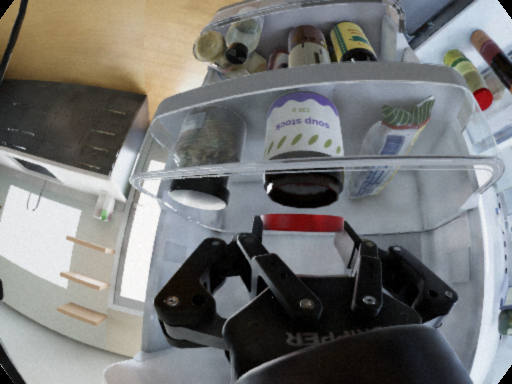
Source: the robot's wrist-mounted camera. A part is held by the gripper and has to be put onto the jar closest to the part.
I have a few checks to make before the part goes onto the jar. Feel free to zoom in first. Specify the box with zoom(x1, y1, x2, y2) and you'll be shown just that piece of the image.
zoom(240, 120, 380, 260)
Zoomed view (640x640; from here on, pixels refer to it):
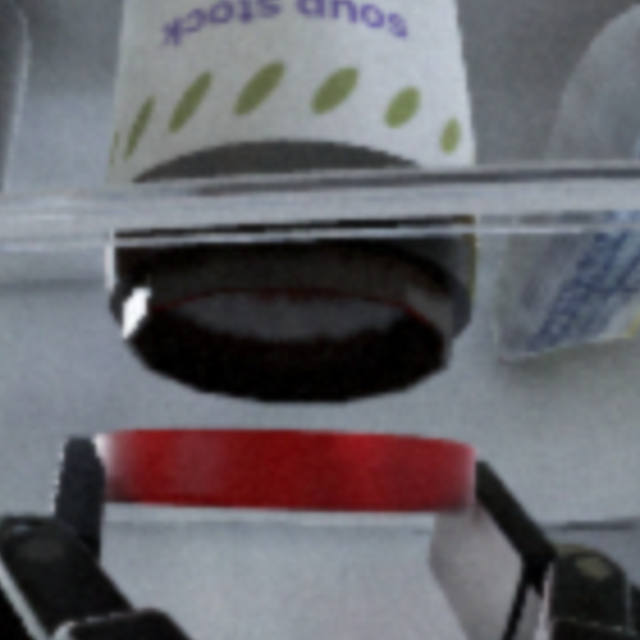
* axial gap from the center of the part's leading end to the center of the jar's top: 15.8 mm

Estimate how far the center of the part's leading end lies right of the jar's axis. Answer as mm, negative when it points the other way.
0.1

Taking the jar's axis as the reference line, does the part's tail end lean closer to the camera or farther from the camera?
farther

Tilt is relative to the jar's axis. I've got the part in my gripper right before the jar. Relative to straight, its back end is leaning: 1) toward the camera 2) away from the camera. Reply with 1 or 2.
2
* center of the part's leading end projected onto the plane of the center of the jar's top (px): [289, 357]

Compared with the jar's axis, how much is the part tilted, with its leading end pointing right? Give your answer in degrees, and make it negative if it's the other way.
-1.3

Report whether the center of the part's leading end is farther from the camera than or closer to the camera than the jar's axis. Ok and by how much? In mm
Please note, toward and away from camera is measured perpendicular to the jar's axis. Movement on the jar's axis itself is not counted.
Hard to tell from this view: somewhere between 4.0 mm closer and 6.0 mm farther. I'd look again from closer, or from another side.
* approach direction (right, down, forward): [0.12, -0.93, 0.36]
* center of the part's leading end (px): [285, 445]
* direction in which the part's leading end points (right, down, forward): [0.06, -0.98, 0.18]
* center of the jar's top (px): [289, 355]
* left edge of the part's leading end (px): [97, 438]
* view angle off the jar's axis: 69.5 deg
